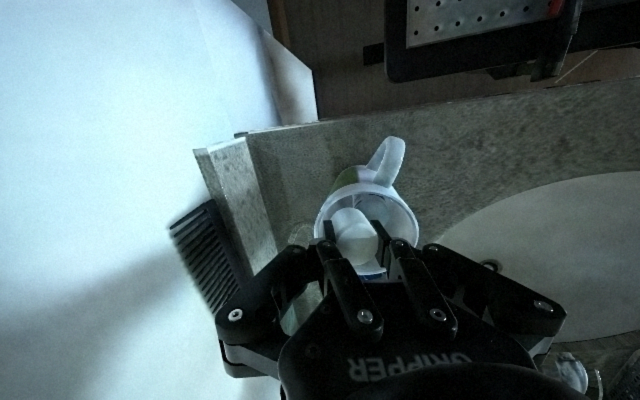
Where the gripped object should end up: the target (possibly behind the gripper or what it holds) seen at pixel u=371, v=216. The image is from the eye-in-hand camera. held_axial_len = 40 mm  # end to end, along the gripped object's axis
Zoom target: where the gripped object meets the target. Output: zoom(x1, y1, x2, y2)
zoom(260, 150, 410, 300)
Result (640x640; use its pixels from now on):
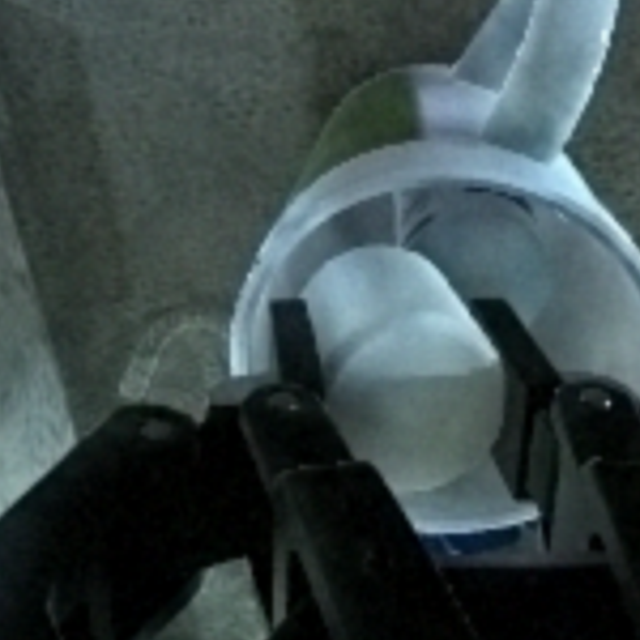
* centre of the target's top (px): (473, 283)
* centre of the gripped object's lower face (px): (374, 321)
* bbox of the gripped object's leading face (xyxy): [294, 245, 454, 394]
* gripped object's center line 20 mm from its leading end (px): (391, 359)
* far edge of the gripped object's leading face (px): (384, 394)
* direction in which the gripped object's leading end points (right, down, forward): [-0.02, -0.25, 0.97]
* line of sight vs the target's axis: 30°
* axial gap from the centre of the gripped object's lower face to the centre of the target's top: 17 mm
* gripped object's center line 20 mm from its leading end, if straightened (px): (373, 377)
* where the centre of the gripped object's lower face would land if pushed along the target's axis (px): (375, 282)
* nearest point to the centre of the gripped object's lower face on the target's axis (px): (480, 322)
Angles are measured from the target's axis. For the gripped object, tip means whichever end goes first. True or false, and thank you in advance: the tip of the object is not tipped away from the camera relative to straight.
False
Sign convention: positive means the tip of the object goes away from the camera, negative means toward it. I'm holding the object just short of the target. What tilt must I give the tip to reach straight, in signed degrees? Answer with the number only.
-10
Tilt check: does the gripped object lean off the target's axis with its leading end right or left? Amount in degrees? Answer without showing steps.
11° left
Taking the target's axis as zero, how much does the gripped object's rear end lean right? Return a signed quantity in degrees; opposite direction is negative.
11
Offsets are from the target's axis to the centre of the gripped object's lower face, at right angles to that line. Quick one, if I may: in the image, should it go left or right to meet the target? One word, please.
right
